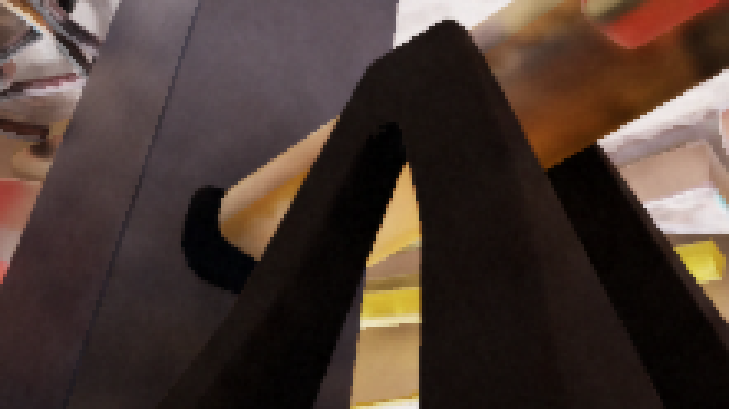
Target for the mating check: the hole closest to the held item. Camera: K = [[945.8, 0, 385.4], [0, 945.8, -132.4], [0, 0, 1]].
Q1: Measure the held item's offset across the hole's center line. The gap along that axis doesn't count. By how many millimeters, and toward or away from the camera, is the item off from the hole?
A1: 4.8 mm toward the camera.
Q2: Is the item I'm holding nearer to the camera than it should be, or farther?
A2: It's nearer than it should be.
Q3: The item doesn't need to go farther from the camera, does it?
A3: Yes, it does.
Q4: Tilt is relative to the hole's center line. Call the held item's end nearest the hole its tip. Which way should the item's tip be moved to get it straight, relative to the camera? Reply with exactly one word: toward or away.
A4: away
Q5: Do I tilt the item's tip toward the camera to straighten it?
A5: No.
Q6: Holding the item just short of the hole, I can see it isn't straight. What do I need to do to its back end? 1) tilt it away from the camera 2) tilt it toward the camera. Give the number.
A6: 2
